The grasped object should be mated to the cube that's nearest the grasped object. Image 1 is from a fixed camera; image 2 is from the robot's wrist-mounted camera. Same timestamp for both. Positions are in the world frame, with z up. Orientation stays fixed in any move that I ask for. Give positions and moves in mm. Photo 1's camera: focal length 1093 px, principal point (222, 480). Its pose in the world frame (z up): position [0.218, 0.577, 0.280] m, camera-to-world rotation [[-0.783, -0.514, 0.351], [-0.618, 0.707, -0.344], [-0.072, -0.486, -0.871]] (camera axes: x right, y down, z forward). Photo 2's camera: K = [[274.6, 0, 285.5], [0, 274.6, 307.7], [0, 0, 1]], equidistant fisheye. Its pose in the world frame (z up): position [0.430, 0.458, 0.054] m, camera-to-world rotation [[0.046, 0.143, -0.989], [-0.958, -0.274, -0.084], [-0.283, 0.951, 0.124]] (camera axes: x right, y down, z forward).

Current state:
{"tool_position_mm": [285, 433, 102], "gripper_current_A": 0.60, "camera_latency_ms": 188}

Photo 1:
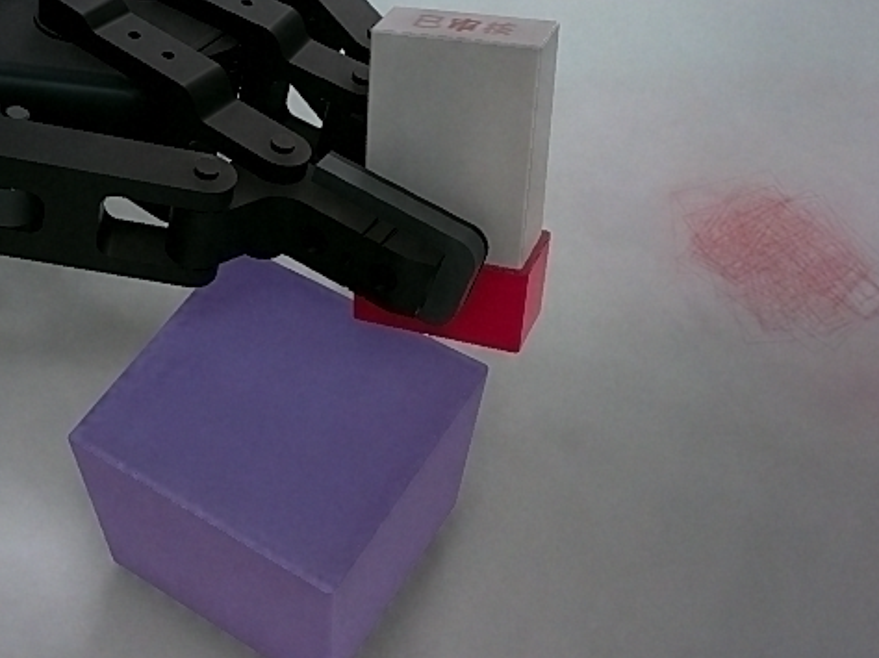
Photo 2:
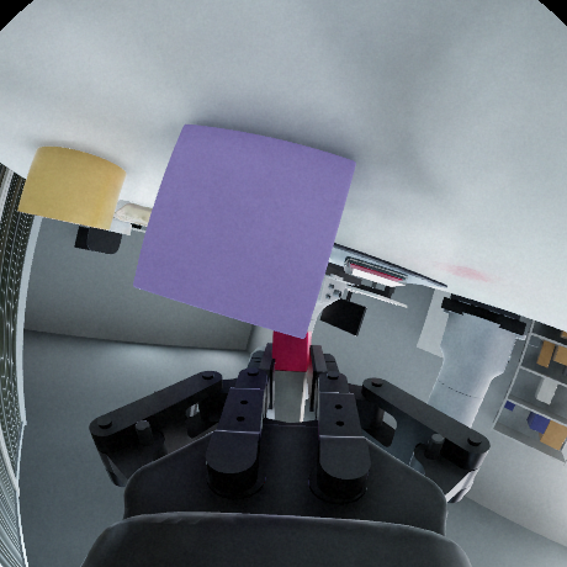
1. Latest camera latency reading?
188 ms
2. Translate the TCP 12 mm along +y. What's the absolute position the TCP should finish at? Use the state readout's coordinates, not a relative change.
[285, 445, 102]
